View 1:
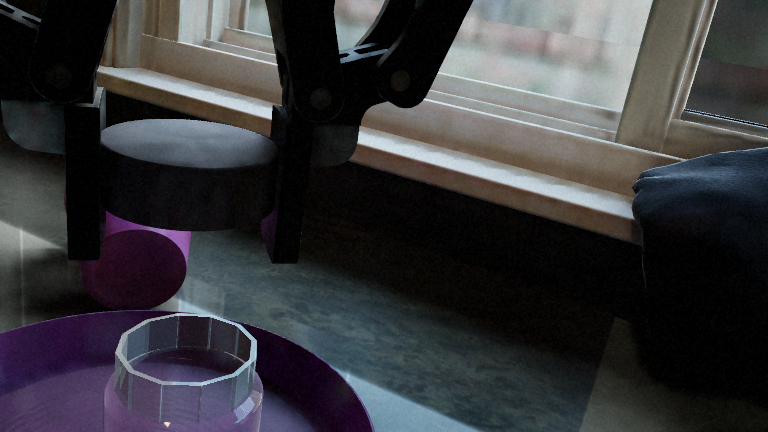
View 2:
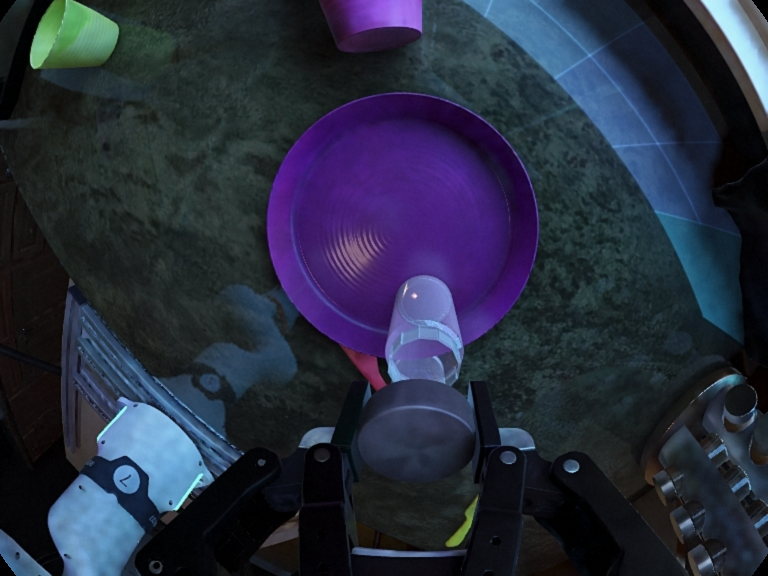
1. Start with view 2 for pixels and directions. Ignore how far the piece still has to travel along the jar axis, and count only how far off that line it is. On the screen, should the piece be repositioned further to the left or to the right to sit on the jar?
It should be repositioned further to the right.
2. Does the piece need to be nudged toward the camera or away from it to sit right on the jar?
Away from it
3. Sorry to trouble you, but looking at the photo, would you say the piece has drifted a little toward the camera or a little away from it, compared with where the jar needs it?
toward
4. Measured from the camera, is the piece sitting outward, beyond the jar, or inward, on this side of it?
Inward
